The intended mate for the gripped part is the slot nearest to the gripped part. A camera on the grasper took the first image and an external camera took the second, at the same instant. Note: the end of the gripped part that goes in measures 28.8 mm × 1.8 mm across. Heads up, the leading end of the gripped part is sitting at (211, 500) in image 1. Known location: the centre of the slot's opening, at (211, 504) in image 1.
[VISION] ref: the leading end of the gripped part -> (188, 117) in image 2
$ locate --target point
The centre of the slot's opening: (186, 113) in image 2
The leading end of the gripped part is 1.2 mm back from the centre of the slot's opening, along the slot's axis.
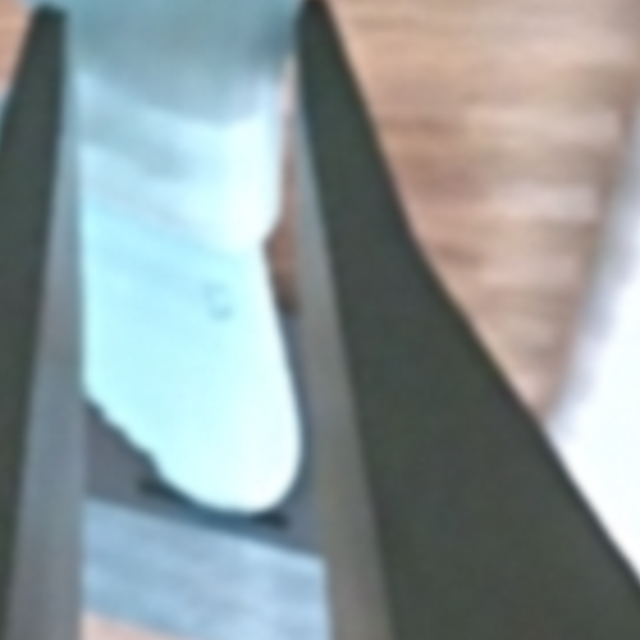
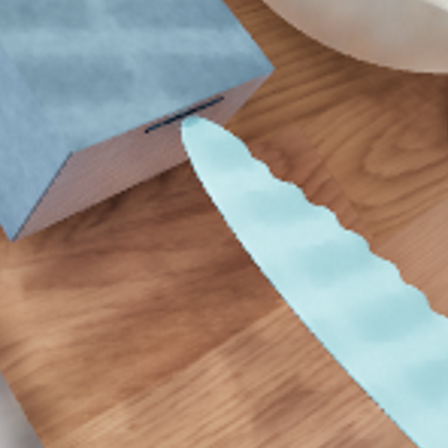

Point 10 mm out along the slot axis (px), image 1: (207, 479)
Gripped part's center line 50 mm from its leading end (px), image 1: (202, 433)
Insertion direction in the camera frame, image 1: [0.10, 0.63, 0.77]
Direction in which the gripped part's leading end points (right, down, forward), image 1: [0.07, 0.41, 0.91]
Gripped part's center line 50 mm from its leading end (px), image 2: (311, 259)
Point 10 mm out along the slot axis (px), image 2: (208, 143)
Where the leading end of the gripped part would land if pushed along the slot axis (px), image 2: (186, 113)
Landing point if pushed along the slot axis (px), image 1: (212, 503)
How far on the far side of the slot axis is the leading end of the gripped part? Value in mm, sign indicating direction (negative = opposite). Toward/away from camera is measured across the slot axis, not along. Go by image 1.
0.1
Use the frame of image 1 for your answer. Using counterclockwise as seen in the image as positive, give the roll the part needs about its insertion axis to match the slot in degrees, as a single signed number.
4
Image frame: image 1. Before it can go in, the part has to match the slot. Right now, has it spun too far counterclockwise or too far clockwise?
clockwise
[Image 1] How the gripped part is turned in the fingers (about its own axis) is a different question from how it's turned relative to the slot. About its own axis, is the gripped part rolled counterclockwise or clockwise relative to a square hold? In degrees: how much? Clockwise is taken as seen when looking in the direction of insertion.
Clockwise, 23°
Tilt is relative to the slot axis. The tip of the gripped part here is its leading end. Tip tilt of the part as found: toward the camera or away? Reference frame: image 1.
As found, the tip is tilted 15° away from the camera.
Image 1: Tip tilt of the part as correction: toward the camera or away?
As correction, the tip should be tilted 15° toward the camera.
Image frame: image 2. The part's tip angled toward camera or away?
away
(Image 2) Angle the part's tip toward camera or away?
toward
